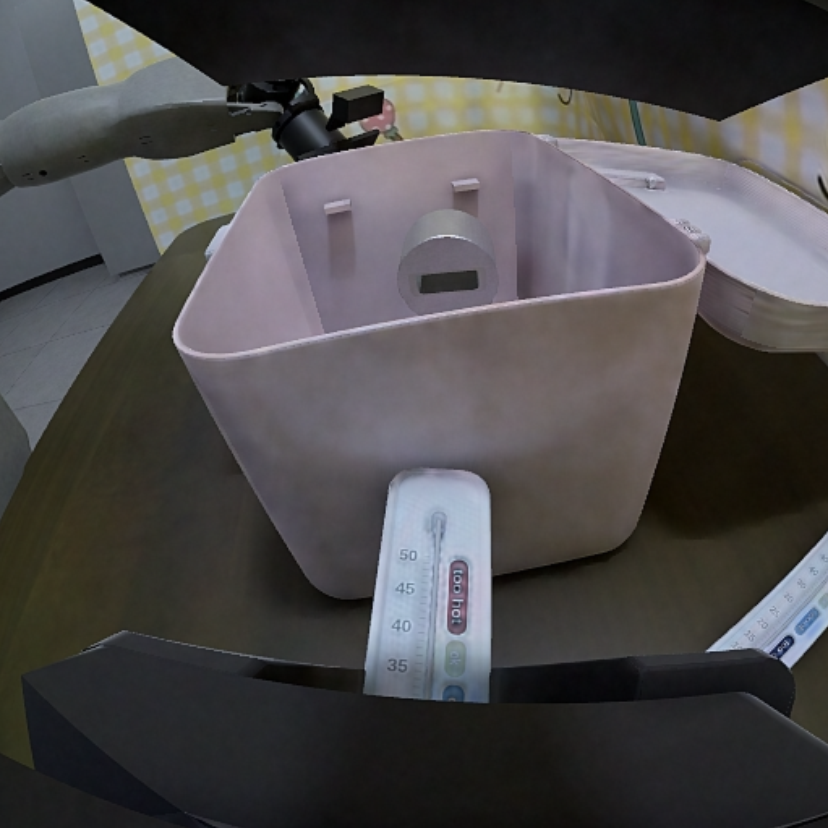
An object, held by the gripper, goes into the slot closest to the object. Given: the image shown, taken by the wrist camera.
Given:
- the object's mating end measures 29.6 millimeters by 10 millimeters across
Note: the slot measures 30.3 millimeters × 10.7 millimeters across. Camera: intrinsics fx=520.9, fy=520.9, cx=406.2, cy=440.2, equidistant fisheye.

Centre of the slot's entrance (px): (447, 282)
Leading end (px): (440, 477)
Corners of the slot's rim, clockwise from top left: (415, 275), (477, 269), (479, 289), (418, 294)
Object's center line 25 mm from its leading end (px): (436, 546)
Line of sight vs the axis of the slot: 27.1 deg
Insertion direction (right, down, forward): [0.07, -0.70, 0.71]
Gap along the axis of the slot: 122.8 mm
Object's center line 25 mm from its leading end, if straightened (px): (437, 545)
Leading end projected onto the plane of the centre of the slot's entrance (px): (446, 287)

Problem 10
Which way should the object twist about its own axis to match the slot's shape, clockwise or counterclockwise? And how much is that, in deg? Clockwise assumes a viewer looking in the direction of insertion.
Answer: 9.7 deg counterclockwise

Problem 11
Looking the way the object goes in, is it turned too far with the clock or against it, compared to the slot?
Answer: With it

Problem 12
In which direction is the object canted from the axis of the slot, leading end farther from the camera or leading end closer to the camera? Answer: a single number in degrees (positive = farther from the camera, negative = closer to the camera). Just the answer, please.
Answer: -1.6

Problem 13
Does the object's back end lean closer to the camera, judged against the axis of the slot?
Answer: No

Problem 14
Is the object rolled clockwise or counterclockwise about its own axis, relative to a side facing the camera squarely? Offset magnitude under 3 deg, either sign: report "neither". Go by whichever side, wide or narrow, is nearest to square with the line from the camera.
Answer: neither

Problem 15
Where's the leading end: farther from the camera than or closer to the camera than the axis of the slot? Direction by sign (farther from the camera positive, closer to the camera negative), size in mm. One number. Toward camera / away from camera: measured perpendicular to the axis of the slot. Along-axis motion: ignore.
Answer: 2.7

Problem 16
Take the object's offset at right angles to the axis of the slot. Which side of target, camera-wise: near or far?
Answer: Far.
